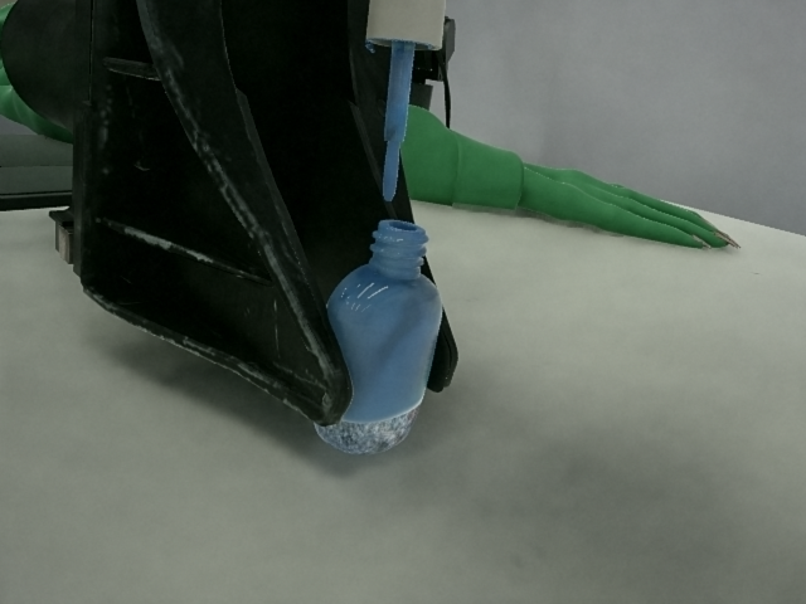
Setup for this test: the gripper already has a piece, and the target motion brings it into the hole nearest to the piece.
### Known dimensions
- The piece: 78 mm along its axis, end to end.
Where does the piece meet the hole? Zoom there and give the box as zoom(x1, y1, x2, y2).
zoom(300, 70, 480, 250)
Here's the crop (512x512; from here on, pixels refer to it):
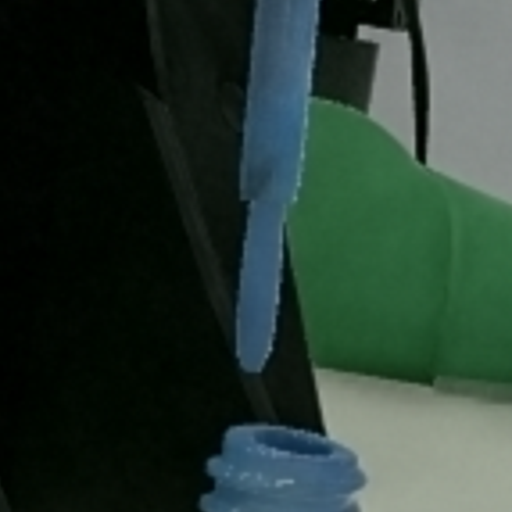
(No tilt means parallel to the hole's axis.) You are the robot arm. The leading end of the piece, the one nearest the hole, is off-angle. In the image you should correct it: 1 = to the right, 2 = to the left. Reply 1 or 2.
2
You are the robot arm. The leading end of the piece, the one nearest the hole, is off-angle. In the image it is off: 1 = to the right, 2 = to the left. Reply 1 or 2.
1
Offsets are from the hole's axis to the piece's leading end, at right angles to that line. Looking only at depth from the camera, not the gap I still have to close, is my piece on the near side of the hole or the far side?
It's on the far side.
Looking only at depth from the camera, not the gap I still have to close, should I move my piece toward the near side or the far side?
Toward the near side.
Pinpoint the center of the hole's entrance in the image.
x=292, y=443
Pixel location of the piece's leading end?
x=251, y=370
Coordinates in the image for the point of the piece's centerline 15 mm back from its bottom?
x=269, y=183
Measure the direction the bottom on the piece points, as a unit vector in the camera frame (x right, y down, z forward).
[-0.11, 0.96, 0.28]
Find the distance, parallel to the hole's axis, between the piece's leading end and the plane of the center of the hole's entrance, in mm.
3.3 mm
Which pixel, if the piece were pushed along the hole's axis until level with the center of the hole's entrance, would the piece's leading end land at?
x=244, y=409
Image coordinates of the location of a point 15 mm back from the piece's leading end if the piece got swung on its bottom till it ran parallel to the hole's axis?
x=282, y=186
